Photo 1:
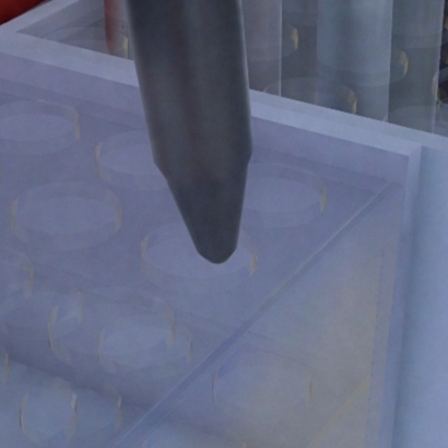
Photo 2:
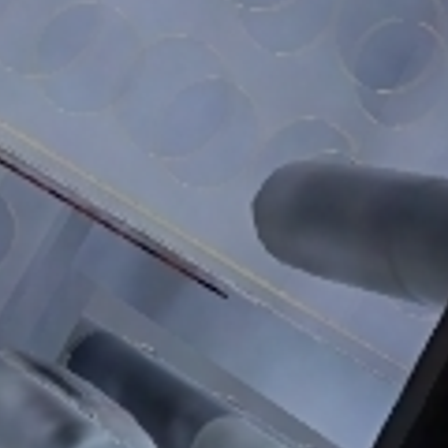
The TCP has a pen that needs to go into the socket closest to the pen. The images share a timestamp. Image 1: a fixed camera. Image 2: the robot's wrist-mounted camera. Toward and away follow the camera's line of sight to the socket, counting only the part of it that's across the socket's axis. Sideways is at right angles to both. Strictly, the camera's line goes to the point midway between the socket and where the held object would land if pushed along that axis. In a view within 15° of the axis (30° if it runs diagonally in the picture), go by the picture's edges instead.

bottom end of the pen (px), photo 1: (218, 256)
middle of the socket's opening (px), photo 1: (198, 248)
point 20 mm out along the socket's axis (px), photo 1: (206, 79)
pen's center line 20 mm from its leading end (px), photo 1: (195, 94)
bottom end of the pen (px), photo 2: (268, 206)
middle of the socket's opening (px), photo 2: (308, 181)
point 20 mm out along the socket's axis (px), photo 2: (388, 222)
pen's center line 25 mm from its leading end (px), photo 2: (336, 221)
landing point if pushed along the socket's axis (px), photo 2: (260, 201)
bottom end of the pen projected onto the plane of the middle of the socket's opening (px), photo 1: (217, 274)
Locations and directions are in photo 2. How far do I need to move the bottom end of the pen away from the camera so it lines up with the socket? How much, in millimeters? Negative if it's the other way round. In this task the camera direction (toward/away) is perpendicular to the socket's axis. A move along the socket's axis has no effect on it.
+4
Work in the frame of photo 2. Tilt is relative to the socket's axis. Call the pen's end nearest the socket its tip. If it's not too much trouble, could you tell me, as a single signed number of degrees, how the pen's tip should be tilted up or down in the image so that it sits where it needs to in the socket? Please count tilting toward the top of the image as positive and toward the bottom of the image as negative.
+5°
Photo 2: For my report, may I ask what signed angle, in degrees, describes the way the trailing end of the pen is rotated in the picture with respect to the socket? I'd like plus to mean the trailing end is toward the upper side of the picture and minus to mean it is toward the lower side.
+5°
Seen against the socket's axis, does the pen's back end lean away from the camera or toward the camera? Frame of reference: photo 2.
toward
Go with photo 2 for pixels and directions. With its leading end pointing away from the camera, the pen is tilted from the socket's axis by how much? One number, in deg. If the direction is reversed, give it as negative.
+10
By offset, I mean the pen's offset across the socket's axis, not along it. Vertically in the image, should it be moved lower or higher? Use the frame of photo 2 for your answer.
Higher
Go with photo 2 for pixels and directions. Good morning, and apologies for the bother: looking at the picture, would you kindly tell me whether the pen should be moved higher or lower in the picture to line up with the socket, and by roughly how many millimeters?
Higher, by 4 mm
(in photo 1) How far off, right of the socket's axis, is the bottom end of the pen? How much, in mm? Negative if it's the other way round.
+2
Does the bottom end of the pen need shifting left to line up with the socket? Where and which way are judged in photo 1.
yes
